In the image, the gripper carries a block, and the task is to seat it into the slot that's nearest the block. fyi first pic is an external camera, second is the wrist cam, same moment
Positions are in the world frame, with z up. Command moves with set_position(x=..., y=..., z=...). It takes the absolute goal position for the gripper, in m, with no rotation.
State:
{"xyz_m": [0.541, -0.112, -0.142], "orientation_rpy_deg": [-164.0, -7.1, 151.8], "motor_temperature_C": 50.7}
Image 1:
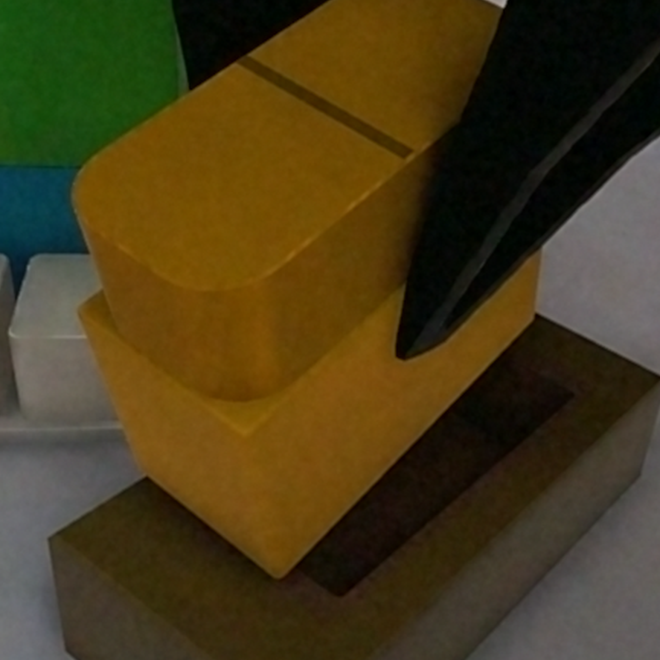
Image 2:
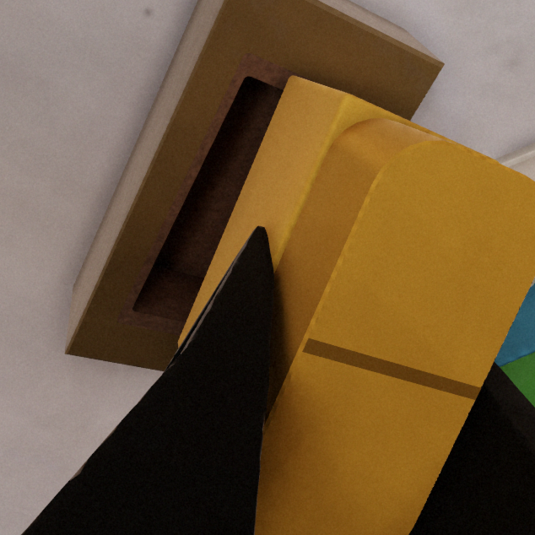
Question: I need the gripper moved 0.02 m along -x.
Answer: set_position(x=0.521, y=-0.112, z=-0.142)
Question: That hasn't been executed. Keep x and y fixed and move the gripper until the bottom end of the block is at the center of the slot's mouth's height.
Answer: set_position(x=0.541, y=-0.112, z=-0.153)
